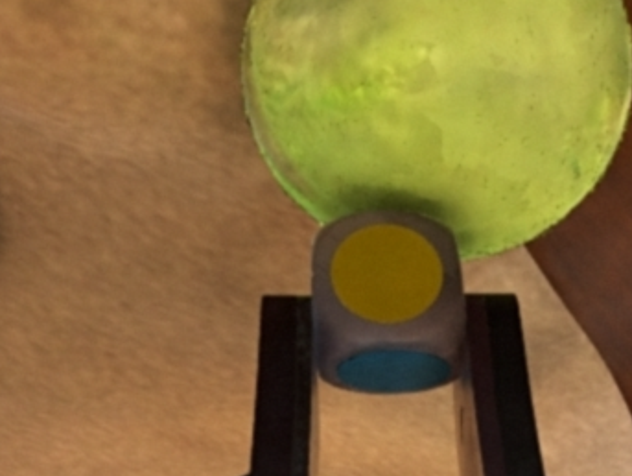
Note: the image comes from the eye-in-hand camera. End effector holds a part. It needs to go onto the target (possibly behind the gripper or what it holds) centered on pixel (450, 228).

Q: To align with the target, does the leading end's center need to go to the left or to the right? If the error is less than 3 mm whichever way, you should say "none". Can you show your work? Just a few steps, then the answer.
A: Leading end at (383,241), target at (450,228)
Gap along the axis ≈ 2.7 mm
Pushed straight on, it lands at (382,225)
Its miss has a component of 67.1 px to the left
Scale that way ≈ 6.84 px/mm
Offset = 67.1 / 6.84 = 9.8 mm
Final answer: right
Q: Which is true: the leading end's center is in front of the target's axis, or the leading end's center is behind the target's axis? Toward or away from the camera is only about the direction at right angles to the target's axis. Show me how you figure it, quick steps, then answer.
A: Leading end at (383,241), target at (450,228)
Gap along the axis ≈ 2.7 mm
Pushed straight on, it lands at (382,225)
Its miss has a component of 7.9 px toward the viewer
Scale that way ≈ 3.88 px/mm
Offset = 7.9 / 3.88 = 2.0 mm
Final answer: in front
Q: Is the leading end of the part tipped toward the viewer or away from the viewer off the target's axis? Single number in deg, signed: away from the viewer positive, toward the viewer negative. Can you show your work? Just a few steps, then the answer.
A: Leading end at (383,241)
10 mm back along its center line: (385,306)
If it were straight, that would be at (386,303)
The difference has a component of 3.1 px away from the viewer
At about 3.75 px/mm, that's 3.1 / 3.75 = 0.8 mm
Its tail end leans asin(0.8 / 10) = 5° that way, so its leading end points toward the viewer
Final answer: -5
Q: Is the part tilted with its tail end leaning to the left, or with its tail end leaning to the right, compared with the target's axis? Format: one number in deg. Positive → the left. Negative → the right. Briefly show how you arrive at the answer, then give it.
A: Leading end at (383,241)
10 mm back along its center line: (385,306)
If it were straight, that would be at (386,303)
The difference has a component of 0.6 px to the left
At about 7.27 px/mm, that's 0.6 / 7.27 = 0.1 mm
Its tail end leans asin(0.1 / 10) = 1° that way, so its leading end points to the right
Final answer: 1
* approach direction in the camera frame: [-0.02, -0.72, 0.70]
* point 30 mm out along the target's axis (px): (470,428)
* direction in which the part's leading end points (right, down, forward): [-0.02, -0.77, 0.63]
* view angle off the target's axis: 56°
